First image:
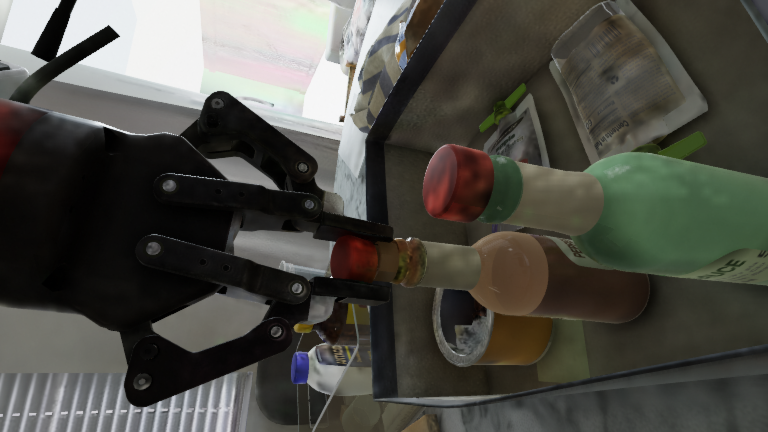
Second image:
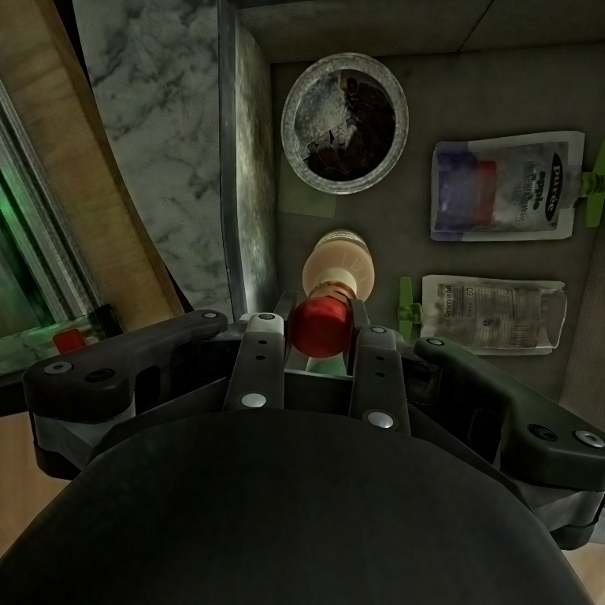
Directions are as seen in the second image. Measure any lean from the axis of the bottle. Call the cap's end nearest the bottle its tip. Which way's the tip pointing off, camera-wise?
Toward the camera.
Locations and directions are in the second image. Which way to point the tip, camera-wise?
Away from the camera.
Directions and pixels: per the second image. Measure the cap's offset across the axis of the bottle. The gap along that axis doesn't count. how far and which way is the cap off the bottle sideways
3 mm left
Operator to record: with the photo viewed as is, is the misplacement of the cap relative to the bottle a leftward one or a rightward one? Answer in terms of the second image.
Leftward
